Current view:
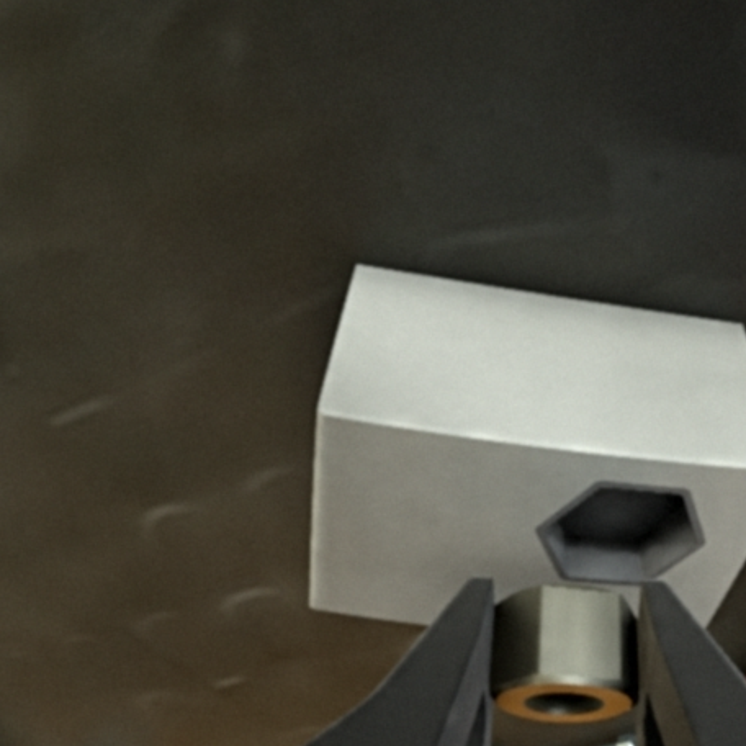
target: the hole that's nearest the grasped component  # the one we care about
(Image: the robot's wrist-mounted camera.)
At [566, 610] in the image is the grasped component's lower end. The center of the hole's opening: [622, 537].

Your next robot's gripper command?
Swing the grasped component's back end 5° to the right and 11° toward the viewer, pivoting on its leading end. Shift the grasped component 8.4 mm to the right and 3.8 mm toward the viewer. Then push it straight in.
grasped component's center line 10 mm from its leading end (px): [564, 680]
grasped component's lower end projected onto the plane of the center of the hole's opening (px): [562, 561]
